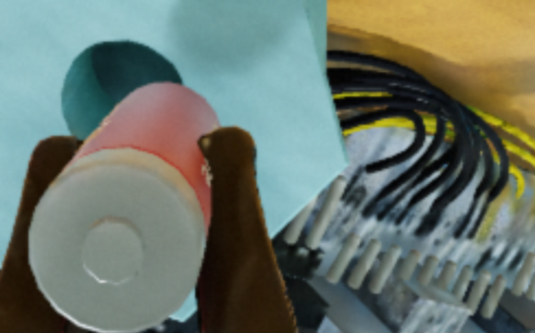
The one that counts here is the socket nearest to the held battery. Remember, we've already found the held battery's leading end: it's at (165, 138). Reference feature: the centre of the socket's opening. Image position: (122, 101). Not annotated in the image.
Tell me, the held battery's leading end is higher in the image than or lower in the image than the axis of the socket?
Lower
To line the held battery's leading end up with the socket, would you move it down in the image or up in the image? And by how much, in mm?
Up, 3.4 mm
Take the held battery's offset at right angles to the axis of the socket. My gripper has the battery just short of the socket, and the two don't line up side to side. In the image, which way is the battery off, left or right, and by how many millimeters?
Right, 6.0 mm
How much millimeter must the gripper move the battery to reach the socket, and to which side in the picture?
6.0 mm to the left
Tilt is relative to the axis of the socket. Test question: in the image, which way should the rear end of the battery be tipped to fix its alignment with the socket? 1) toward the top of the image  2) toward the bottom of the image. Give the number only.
2
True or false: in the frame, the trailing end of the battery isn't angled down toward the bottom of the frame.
True
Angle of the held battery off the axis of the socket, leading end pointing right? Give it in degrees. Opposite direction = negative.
+1.2
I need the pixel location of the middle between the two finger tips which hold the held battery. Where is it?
(148, 148)
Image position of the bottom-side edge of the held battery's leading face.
(165, 196)
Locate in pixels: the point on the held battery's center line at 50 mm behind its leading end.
(114, 247)
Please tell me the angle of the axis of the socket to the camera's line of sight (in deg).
14.1°
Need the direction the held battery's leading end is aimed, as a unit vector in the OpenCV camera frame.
[0.10, 0.02, 0.99]
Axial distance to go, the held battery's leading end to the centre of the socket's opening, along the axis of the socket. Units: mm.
Unclear when looking along the axis: probably 0 to 12 mm. A look from the side would settle it.
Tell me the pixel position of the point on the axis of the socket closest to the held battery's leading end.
(117, 111)
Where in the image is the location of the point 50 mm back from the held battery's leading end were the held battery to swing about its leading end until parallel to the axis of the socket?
(127, 298)
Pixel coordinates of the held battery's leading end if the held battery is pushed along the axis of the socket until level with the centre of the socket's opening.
(168, 127)
